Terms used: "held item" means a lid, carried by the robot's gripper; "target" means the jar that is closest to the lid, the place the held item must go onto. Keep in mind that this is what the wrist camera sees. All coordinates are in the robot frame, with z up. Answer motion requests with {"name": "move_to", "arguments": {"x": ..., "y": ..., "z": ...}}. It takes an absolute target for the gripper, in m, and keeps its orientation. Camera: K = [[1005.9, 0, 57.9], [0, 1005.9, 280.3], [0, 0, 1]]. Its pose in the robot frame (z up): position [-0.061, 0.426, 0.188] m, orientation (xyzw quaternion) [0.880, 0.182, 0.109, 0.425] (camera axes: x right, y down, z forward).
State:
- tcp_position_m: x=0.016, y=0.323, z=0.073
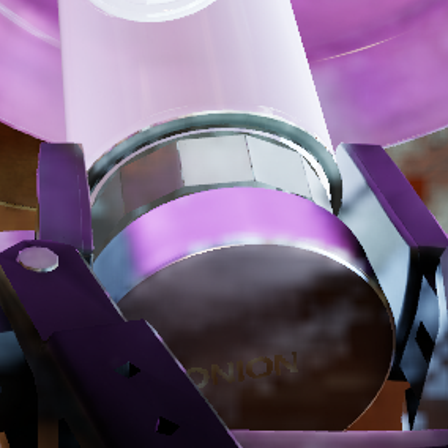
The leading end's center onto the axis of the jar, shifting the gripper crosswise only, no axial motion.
{"name": "move_to", "arguments": {"x": 0.016, "y": 0.323, "z": 0.073}}
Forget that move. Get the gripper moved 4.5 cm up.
{"name": "move_to", "arguments": {"x": 0.016, "y": 0.323, "z": 0.118}}
